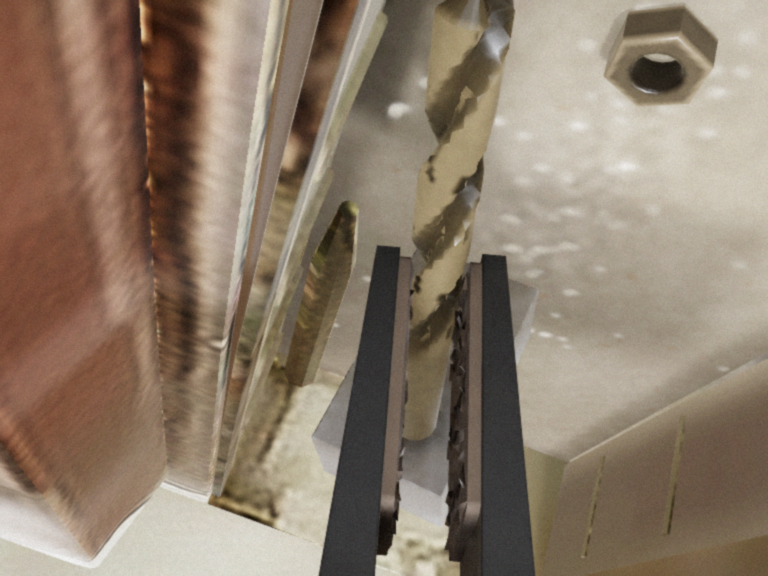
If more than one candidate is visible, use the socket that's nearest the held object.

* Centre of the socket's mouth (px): (419, 403)
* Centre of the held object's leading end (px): (414, 422)
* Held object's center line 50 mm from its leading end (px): (432, 301)
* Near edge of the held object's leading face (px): (416, 442)
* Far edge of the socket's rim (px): (418, 383)
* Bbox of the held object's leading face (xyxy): [392, 402, 436, 441]
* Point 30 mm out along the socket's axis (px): (416, 352)
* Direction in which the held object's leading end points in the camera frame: [-0.04, 0.59, 0.81]
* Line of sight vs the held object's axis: 27°
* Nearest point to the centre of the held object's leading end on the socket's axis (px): (419, 395)
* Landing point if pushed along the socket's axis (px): (415, 429)

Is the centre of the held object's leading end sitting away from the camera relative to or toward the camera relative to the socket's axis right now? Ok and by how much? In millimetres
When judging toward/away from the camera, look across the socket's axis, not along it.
Toward, 7 mm

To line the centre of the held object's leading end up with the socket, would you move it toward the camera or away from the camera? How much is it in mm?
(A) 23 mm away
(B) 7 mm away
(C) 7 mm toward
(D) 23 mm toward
B

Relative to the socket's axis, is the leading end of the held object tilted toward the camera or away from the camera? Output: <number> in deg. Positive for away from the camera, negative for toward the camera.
-6

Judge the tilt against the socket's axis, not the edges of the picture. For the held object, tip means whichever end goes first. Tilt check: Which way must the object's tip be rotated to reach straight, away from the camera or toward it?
The tip must be rotated 6° away from the camera.

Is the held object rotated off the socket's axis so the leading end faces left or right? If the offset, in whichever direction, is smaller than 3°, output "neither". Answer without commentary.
Left

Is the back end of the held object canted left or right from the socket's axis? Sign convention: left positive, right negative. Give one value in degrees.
-6
